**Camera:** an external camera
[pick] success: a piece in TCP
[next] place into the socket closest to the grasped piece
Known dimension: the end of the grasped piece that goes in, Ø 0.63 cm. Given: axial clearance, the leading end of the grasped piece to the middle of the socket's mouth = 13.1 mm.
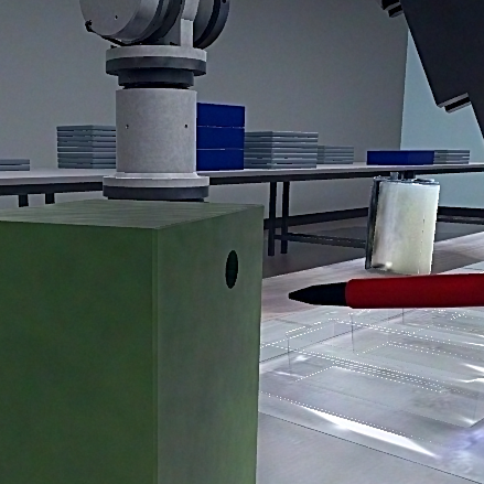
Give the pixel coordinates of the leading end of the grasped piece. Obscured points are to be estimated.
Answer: (289, 295)
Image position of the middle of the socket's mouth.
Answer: (231, 269)
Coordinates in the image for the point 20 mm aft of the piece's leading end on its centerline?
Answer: (389, 292)
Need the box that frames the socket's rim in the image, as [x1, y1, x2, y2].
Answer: [225, 250, 238, 288]
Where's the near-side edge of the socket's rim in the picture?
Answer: (225, 268)
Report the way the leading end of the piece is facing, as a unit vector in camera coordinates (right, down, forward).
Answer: [-0.89, 0.03, 0.45]
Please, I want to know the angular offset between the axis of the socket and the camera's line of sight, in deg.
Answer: 71
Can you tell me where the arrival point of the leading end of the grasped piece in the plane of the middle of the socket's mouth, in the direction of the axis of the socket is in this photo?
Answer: (228, 290)
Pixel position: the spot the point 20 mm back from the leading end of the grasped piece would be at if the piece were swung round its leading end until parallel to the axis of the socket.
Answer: (390, 304)
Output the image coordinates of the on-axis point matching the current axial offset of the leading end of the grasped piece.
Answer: (292, 273)
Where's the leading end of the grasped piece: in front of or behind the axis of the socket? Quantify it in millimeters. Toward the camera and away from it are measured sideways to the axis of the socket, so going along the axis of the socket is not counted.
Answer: 1 mm in front
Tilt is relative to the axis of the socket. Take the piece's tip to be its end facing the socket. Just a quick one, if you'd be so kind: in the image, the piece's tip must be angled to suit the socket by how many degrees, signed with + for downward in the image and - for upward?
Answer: -6°
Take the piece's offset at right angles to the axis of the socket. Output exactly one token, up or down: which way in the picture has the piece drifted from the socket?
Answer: down
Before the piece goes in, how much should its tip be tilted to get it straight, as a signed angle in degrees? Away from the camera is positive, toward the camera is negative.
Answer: -3°
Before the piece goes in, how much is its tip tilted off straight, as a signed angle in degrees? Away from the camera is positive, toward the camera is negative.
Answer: +3°
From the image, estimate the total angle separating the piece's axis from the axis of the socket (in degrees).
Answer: 7
